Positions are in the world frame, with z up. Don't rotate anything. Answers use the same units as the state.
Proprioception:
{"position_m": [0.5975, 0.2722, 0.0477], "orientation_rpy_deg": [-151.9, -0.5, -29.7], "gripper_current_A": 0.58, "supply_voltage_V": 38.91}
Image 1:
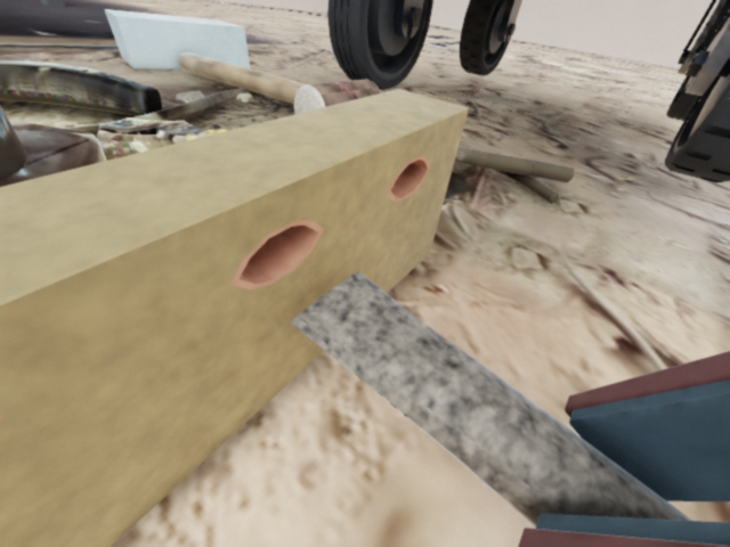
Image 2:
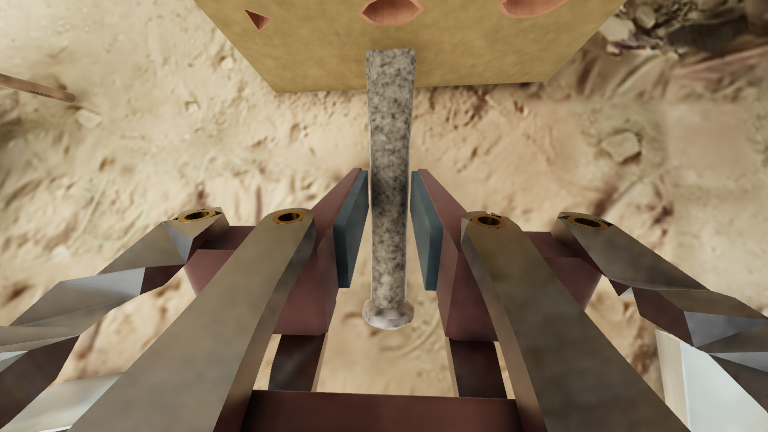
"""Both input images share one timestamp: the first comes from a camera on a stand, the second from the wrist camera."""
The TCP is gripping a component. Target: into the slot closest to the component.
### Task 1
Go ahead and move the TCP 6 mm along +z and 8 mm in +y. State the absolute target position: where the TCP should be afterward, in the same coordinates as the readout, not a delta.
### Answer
[0.5975, 0.2802, 0.0537]
